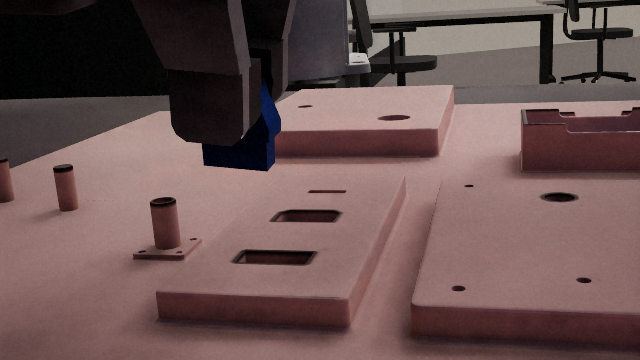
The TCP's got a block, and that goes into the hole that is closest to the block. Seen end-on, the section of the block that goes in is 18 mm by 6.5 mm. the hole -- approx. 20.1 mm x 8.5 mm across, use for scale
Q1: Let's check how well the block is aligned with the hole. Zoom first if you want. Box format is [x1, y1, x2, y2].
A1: [100, 90, 340, 330]
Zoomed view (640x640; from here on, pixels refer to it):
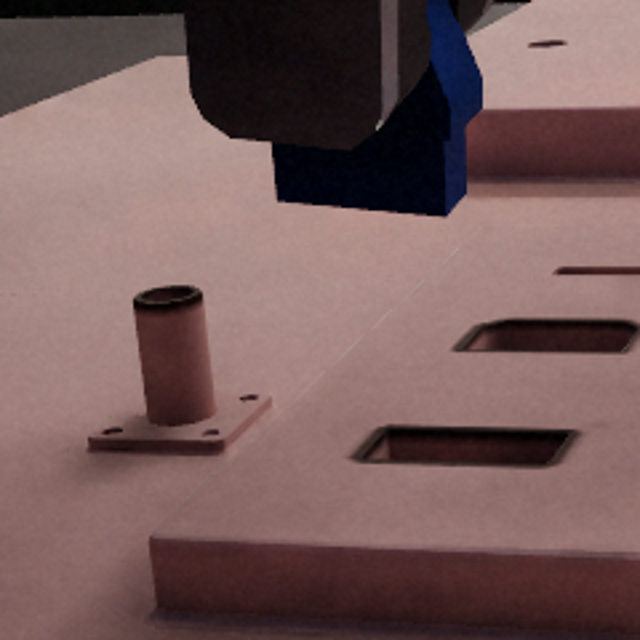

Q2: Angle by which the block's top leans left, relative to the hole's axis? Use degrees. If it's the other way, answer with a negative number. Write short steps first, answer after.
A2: Leading end at (372, 197)
10 mm back along its center line: (366, 102)
If it were straight, that would be at (363, 98)
The difference has a component of 3.3 px right
At about 10.3 px/mm, that's 3.3 / 10.3 = 0.3 mm
Its top leans asin(0.3 / 10) = 2° that way, so its leading end points left
So: -2

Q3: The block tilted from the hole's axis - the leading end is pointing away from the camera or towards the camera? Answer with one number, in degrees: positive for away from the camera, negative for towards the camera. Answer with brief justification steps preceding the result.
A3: Leading end at (372, 197)
10 mm back along its center line: (366, 102)
If it were straight, that would be at (363, 98)
The difference has a component of 3.3 px towards the camera
At about 1.81 px/mm, that's 3.3 / 1.81 = 1.8 mm
Its top leans asin(1.8 / 10) = 10° that way, so its leading end points away from the camera
So: 10

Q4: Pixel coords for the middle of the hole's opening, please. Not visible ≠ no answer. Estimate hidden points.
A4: (465, 445)

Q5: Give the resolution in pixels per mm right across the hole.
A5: 9.6

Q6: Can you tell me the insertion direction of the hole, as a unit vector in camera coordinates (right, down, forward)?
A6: [0.06, 0.97, 0.25]

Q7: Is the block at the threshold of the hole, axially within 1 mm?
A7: No

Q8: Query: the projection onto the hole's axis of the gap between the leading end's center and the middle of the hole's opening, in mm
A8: 27.4

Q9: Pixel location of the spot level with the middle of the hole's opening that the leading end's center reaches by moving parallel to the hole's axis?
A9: (396, 455)

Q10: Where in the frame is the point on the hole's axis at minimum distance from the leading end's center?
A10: (444, 188)
